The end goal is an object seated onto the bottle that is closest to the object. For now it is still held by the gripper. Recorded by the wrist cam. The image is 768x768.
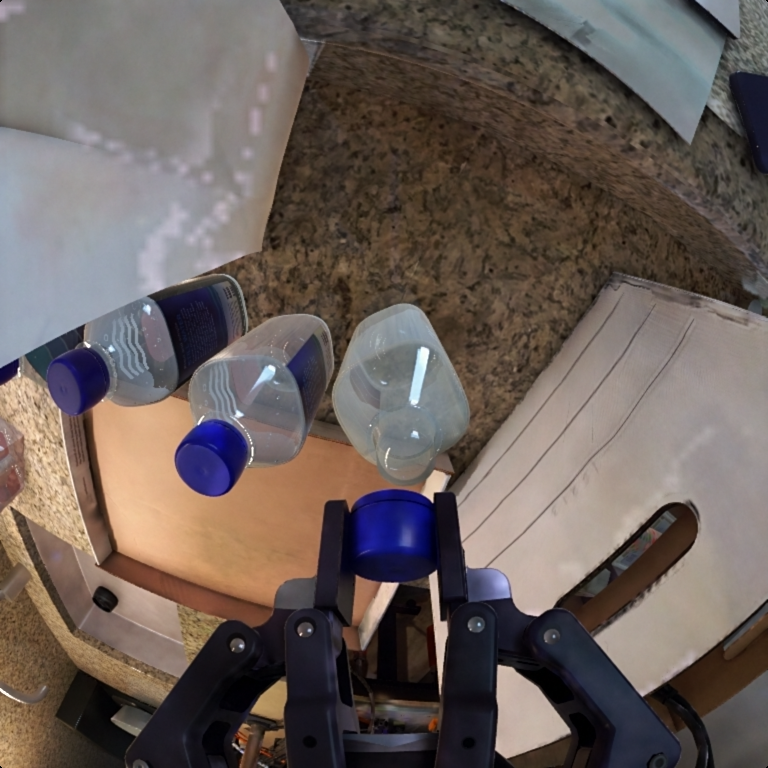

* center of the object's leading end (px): (393, 510)
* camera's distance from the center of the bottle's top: 14.5 cm
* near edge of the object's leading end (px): (391, 487)
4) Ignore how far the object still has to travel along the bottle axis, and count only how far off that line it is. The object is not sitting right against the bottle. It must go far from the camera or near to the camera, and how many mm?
Near to the camera, by 4 mm.
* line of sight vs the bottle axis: 33 deg
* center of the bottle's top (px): (406, 462)
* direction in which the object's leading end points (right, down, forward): [0.00, -0.65, 0.76]
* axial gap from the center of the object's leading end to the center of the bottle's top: 24 mm
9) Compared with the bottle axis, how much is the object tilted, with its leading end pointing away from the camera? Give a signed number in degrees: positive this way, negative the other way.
-19
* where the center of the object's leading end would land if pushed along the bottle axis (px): (392, 472)
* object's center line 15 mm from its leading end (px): (393, 550)
